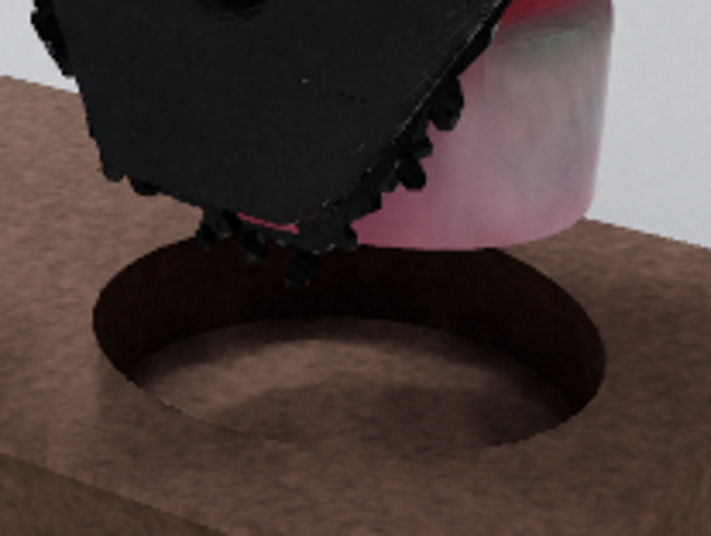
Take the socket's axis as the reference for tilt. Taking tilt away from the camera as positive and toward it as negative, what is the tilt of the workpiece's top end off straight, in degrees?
+2°
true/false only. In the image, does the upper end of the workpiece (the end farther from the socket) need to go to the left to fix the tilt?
true
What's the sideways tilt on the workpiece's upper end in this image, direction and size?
Right, 5°
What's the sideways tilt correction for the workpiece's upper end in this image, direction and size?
Left, 5°
